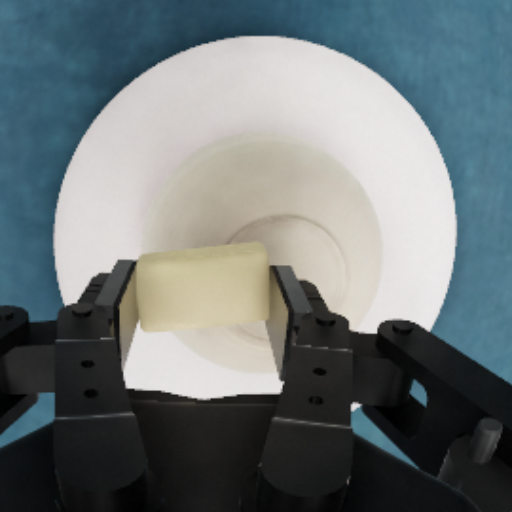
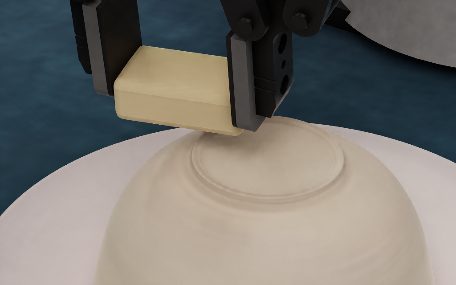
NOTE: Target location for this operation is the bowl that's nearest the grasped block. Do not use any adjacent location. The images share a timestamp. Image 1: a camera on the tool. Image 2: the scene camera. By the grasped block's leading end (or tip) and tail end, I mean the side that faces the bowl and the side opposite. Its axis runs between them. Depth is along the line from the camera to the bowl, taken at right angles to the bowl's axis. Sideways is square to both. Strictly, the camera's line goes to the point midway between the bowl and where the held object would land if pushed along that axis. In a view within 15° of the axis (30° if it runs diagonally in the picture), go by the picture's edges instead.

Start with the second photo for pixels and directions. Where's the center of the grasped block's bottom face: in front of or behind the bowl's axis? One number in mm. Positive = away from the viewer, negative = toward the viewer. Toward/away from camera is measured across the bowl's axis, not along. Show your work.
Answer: The second photo: leading end at (189, 109), bowl at (267, 157)
The first photo: leading end at (202, 279), bowl at (281, 282)
Let g be the gap along the axis, d the offset away from the second photo's camera, and s the offset to the right in the second photo
s ≈ -25.2 mm
In the second photo it looks 14.8 mm out along the axis: 0.84 g + 0.54 d + 0.01 s = 14.8
In the first photo it looks -15.5 mm out along the axis: 0.32 g - 0.93 d + 0.18 s = -15.5
Solving: g = 8.5 mm, d = 14.7 mm
=> 14.7

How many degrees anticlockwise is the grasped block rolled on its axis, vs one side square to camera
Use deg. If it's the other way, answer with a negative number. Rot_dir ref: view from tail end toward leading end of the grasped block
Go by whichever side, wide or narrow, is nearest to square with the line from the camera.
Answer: -19

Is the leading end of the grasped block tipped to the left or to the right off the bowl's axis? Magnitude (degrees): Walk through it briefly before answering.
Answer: Leading end at (189, 109)
10 mm back along its center line: (188, 84)
If it were straight, that would be at (189, 83)
The difference has a component of 1.3 px to the left
At about 3.11 px/mm, that's 1.3 / 3.11 = 0.4 mm
Its tail end leans asin(0.4 / 10) = 2° that way, so its leading end points to the right
=> 2 degrees right

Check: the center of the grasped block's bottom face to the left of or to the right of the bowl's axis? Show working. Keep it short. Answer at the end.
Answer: Leading end at (189, 109), bowl at (267, 157)
Gap along the axis ≈ 8.6 mm
Pushed straight on, it lands at (189, 131)
Its miss has a component of 77.8 px to the left
Scale that way ≈ 3.09 px/mm
Offset = 77.8 / 3.09 = 25.2 mm
=> Left

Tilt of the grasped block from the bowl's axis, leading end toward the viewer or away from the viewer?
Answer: Away

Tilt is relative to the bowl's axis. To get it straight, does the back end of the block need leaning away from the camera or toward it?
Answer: Away from the camera

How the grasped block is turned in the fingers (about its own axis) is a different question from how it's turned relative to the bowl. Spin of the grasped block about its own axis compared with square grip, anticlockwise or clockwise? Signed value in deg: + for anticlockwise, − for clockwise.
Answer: 9
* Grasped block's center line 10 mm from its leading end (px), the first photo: (202, 290)
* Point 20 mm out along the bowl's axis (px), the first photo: (292, 298)
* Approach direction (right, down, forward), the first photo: [-0.02, 0.01, 1.00]
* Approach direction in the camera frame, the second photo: [-0.01, 0.84, 0.54]
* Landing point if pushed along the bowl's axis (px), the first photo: (202, 273)

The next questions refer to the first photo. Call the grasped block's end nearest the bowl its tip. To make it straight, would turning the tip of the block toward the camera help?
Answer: No

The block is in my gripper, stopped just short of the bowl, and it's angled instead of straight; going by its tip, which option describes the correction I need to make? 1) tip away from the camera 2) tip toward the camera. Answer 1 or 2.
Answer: 1

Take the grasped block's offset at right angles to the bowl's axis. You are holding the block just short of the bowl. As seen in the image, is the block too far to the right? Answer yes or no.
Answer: No

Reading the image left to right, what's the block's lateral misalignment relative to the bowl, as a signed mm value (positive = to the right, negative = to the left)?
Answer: -25.9 mm

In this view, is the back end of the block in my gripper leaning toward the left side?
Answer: Yes

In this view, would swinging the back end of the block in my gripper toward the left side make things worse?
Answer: Yes
